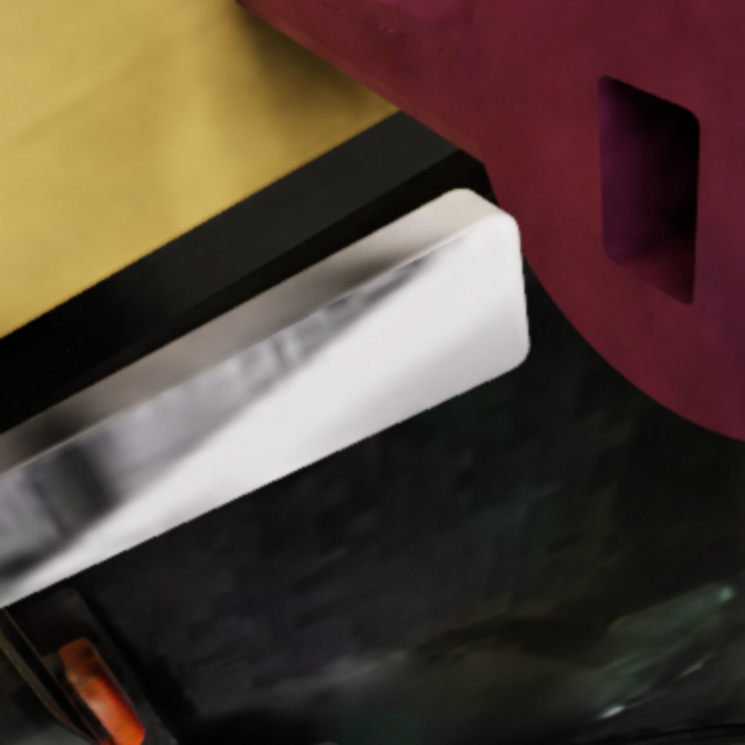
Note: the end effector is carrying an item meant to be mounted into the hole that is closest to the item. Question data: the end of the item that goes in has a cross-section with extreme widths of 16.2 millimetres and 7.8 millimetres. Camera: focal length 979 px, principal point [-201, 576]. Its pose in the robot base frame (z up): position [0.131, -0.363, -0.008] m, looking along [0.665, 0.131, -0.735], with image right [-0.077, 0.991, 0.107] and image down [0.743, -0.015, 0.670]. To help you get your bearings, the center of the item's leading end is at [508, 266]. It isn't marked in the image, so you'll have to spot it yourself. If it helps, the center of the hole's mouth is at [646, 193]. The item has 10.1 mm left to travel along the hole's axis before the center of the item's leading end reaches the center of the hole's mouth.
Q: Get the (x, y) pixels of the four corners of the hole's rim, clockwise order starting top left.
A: [597, 71], [700, 114], [693, 310], [603, 256]
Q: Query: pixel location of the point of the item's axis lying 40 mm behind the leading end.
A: [87, 477]
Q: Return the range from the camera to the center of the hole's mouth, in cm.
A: 11.3 cm
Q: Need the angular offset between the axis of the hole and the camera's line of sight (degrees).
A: 64°
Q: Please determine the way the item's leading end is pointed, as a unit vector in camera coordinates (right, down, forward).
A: [0.83, -0.43, -0.35]
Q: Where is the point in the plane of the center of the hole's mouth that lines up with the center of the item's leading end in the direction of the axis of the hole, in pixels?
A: [633, 201]
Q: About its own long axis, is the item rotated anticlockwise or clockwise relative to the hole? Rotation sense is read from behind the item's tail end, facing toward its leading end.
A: Anticlockwise
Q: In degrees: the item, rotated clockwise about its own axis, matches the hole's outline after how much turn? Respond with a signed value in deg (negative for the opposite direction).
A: +5
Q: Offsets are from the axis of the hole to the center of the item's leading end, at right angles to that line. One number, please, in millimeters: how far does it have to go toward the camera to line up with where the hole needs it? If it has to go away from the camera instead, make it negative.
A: +2 mm
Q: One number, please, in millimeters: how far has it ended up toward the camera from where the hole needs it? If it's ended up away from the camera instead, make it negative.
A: -2 mm
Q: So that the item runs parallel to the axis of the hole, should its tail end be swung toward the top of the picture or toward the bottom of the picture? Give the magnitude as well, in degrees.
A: Down, 1°
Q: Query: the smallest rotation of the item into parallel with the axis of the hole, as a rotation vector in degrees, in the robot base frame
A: [-3, -2, -2]
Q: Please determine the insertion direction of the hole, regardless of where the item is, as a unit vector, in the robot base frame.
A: [-0.60, 0.80, 0.00]
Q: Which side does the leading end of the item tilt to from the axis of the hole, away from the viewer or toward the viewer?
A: Toward
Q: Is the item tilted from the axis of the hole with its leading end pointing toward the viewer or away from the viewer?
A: Toward
